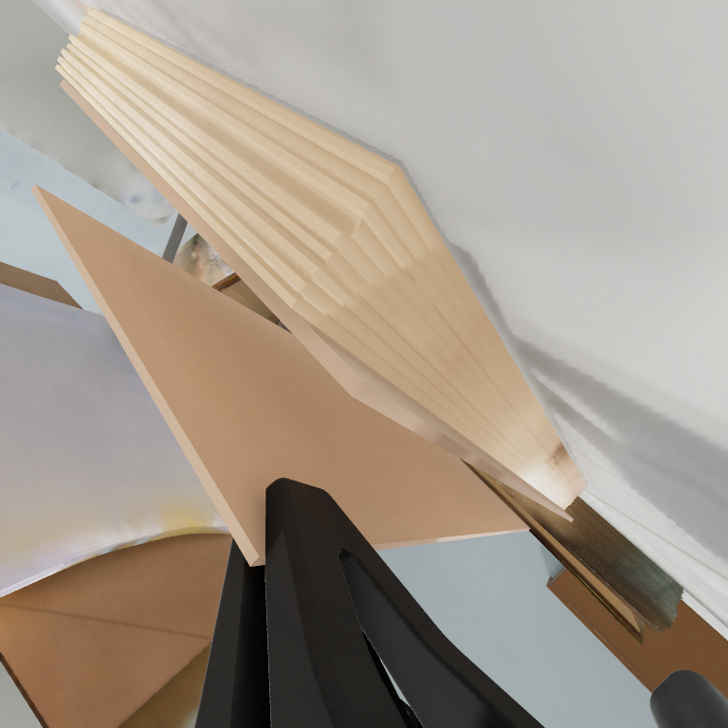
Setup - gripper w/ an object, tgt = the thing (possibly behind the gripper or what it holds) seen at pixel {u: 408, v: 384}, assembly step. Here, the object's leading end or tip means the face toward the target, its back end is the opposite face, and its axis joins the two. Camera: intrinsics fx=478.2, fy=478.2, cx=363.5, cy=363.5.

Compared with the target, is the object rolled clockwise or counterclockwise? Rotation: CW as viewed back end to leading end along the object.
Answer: clockwise
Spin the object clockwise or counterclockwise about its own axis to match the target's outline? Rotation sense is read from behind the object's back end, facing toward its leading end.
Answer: counterclockwise
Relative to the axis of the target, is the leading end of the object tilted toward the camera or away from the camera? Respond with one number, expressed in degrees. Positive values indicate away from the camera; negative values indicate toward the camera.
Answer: -1
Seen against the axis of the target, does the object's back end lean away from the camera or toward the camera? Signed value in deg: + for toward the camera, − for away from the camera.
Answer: -1
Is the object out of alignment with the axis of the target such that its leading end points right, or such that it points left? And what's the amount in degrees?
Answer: 0°
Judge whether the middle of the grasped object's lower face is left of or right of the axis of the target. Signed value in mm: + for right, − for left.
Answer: -2.3
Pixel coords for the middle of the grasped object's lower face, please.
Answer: (371, 417)
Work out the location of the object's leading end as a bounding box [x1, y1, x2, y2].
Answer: [24, 177, 531, 556]
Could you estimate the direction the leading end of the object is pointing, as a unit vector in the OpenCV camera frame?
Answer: [0.65, -0.75, -0.09]
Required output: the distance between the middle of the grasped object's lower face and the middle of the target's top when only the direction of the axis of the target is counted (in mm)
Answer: 23.4 mm
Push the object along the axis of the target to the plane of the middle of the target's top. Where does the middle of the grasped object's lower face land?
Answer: (405, 379)
